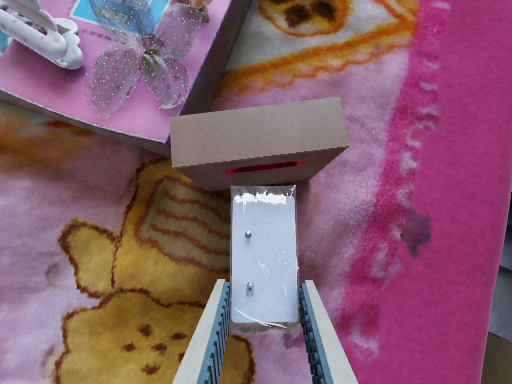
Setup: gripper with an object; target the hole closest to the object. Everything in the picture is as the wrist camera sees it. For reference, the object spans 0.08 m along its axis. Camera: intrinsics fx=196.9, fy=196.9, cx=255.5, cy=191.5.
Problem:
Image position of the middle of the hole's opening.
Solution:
[264, 167]

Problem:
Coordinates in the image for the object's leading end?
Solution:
[263, 185]

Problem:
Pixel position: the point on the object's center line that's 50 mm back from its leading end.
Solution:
[263, 274]

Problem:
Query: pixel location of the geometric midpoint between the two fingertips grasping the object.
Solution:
[264, 296]

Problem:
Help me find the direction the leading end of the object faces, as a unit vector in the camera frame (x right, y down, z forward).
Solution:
[0.00, -0.99, 0.14]

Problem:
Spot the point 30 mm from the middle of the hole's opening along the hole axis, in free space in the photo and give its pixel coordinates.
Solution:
[271, 216]

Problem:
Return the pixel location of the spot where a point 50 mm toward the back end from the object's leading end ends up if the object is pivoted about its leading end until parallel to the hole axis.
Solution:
[275, 274]

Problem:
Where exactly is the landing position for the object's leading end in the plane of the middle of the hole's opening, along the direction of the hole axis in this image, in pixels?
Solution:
[260, 166]

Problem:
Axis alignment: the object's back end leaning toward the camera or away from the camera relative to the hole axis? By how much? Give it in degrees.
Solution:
away, 0.8 degrees

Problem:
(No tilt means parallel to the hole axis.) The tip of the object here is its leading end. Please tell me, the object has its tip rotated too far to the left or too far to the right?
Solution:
Too far to the right.

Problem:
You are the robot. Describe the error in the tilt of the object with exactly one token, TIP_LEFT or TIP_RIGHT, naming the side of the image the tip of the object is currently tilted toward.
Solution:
TIP_RIGHT
